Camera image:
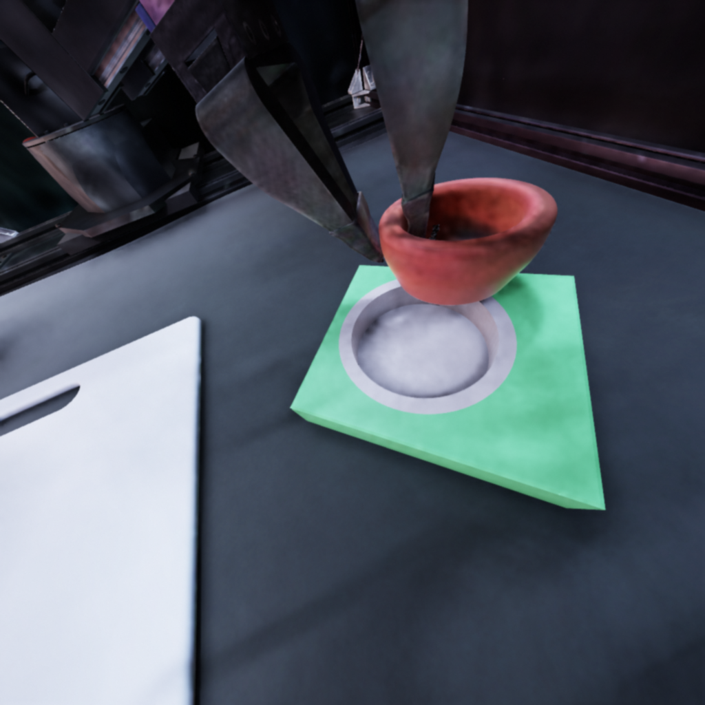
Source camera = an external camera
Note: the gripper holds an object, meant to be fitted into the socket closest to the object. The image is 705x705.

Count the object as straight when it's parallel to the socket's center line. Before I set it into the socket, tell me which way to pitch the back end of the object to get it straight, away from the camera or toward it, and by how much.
Toward the camera by 6°

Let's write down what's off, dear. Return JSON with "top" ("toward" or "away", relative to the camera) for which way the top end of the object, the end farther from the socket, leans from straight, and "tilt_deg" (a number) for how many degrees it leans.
{"top": "away", "tilt_deg": 6}

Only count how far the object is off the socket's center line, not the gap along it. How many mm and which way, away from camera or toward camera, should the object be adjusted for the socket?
32.9 mm toward the camera.
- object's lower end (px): (449, 273)
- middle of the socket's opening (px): (419, 331)
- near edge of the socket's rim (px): (410, 397)
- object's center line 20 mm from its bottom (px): (455, 235)
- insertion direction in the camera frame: [0.21, 0.53, 0.82]
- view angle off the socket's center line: 37°
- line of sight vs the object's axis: 56°
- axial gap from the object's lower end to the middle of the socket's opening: 10.0 mm
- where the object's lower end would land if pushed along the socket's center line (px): (447, 287)
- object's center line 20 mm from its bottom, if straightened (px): (455, 238)
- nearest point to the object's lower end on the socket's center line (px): (419, 319)
